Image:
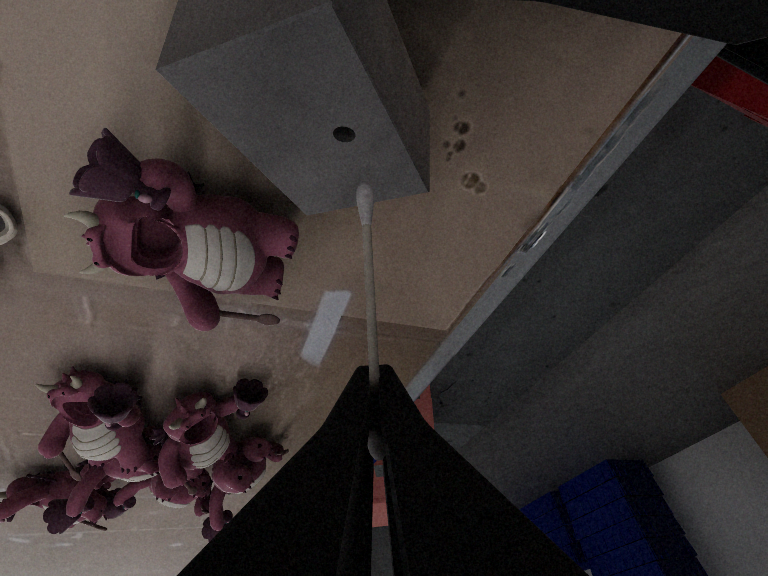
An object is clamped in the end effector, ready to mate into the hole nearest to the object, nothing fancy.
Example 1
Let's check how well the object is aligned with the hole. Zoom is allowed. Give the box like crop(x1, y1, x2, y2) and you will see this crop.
crop(240, 110, 480, 350)
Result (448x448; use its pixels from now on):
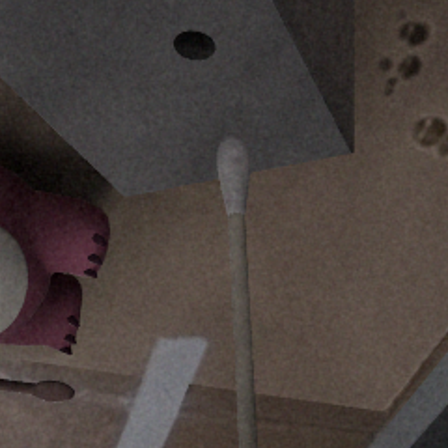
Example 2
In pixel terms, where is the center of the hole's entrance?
[194, 45]
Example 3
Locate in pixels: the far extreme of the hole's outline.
[193, 60]
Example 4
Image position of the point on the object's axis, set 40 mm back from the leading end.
[245, 388]
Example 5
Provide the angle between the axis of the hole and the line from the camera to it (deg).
48.9°
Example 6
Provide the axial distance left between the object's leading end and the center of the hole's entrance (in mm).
10 mm
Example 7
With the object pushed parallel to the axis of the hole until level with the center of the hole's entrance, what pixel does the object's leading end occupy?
[236, 80]
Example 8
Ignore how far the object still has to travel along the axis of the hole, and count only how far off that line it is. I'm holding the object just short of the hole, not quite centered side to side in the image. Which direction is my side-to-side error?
Rightward.
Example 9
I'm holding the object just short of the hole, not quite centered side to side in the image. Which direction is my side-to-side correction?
Leftward.
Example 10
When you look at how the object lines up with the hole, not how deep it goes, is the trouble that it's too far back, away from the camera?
Yes
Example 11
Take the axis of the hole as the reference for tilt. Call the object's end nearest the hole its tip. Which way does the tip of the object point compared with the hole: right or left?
Left
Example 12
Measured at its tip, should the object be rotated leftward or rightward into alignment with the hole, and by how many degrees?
Rightward, 6.0°
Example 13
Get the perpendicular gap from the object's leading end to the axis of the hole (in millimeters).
9 mm
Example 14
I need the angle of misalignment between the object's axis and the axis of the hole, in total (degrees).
6.0°
